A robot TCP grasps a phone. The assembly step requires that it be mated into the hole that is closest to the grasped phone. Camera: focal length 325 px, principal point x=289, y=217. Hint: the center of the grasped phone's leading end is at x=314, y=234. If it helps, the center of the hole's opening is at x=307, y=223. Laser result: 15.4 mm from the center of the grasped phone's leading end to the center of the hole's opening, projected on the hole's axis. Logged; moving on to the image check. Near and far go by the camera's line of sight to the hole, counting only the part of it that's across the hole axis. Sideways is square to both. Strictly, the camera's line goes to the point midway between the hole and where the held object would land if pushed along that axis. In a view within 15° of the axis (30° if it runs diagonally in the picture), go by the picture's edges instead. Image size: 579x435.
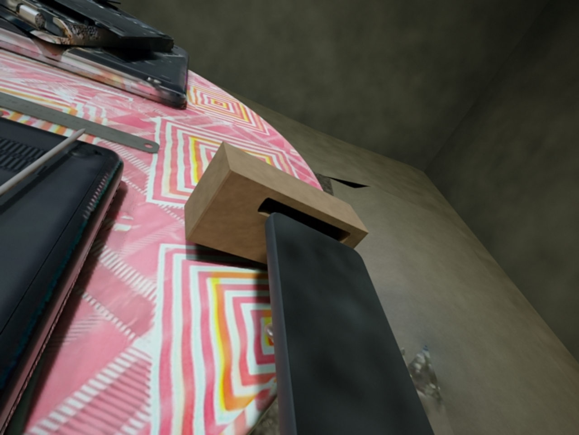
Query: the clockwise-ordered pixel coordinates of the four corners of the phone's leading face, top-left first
x=275, y=209, x=355, y=248, x=348, y=256, x=268, y=218
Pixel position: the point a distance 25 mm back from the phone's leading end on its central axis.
x=321, y=260
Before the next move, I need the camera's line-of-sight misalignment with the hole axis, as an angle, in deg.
44
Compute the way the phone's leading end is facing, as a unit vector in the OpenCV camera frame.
[-0.10, -0.58, 0.80]
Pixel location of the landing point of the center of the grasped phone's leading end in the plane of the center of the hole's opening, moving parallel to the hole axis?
x=307, y=220
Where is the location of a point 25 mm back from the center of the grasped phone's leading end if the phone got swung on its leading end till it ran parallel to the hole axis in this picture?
x=327, y=261
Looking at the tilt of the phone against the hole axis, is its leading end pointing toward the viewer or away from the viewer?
away
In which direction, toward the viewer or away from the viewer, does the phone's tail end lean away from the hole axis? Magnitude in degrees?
7 degrees toward
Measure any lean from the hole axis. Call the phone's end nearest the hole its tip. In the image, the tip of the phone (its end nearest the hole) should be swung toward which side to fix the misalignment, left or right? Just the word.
left
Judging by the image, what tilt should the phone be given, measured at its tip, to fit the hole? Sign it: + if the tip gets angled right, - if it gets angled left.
-7°
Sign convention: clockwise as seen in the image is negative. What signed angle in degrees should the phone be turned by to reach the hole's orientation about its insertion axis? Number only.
-2
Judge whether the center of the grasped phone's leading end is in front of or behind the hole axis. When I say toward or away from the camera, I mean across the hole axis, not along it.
in front
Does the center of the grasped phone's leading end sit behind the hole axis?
no
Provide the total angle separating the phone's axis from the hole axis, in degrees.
10
